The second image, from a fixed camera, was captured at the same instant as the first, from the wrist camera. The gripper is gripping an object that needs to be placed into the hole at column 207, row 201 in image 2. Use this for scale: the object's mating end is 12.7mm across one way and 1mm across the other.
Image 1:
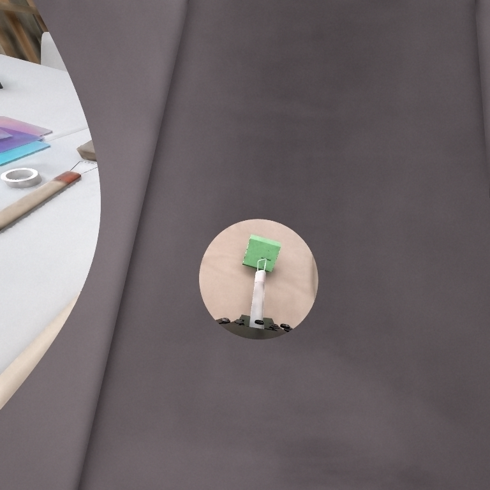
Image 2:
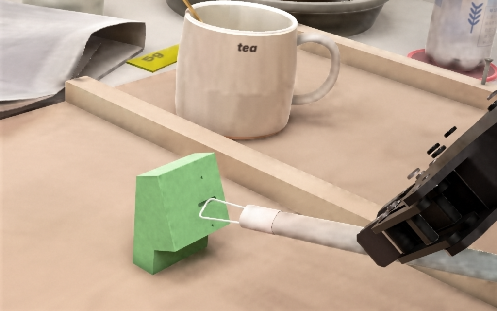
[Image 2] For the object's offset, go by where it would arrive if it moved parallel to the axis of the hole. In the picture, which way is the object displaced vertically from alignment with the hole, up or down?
Down
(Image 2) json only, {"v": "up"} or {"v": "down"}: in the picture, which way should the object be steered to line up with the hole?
{"v": "up"}
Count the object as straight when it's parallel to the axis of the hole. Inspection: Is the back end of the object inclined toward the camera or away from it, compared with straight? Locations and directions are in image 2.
The back end is inclined 5° away from the camera.
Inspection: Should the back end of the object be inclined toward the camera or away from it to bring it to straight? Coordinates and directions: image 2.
The back end should be inclined 5° toward the camera.
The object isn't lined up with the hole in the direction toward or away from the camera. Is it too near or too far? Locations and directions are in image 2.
Too near
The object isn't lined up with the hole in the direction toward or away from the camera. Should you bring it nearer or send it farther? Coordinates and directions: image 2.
Farther
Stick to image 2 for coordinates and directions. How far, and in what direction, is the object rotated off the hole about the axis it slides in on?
36 degrees counterclockwise
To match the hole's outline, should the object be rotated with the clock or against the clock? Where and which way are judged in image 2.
with
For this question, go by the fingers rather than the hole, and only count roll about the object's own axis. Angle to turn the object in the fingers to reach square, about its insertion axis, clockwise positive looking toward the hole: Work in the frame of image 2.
+25°
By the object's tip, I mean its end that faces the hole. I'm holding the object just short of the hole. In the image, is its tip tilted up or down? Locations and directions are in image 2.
Up
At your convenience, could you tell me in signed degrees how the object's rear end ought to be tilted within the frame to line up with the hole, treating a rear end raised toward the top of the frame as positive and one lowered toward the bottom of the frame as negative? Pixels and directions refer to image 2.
+8°
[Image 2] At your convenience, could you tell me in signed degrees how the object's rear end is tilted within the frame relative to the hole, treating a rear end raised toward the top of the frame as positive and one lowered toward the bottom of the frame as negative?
-8°
